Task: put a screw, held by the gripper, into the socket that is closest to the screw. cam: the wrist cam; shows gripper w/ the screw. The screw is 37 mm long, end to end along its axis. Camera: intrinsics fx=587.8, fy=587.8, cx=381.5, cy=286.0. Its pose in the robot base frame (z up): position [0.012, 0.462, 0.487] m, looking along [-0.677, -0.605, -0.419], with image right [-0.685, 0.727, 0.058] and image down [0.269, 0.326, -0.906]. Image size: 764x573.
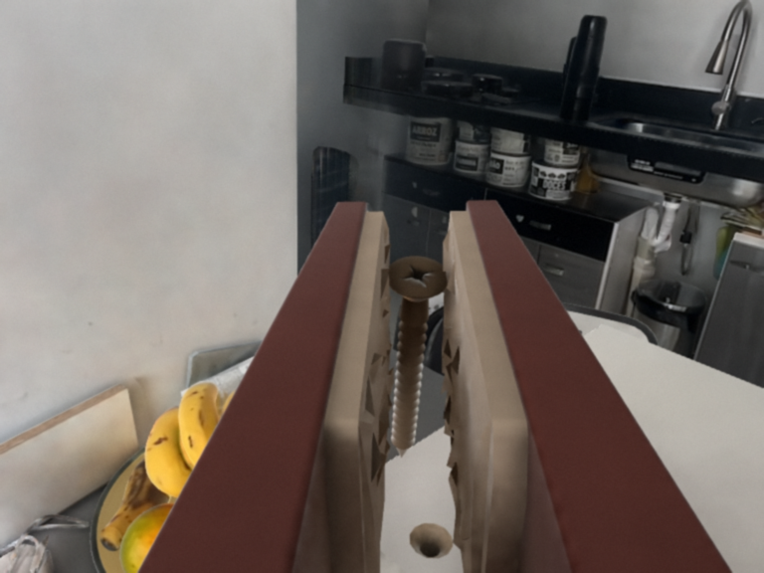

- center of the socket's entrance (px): (431, 540)
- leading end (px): (401, 457)
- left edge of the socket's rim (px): (412, 537)
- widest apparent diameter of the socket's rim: 37 px
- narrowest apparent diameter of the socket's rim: 29 px
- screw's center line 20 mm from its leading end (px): (409, 371)
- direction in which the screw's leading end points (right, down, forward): [-0.03, 0.76, 0.65]
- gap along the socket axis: 22 mm
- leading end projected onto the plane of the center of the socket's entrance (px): (392, 557)
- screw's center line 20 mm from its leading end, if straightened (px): (411, 346)
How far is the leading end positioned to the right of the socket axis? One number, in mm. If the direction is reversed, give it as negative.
-6
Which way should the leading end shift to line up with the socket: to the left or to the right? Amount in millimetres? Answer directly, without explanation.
6 mm right
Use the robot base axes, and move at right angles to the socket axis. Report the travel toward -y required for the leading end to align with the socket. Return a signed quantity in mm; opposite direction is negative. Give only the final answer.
-2
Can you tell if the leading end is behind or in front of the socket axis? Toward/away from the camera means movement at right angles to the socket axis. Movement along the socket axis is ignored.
in front
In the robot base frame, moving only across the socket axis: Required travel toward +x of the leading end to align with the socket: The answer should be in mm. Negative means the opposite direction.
-8
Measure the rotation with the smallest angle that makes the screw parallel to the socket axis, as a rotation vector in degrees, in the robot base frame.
[9, -12, 0]
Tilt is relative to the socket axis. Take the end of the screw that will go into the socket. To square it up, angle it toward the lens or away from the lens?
Toward the lens
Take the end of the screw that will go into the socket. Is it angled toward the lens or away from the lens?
Away from the lens
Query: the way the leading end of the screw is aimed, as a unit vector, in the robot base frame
[-0.21, -0.16, -0.96]
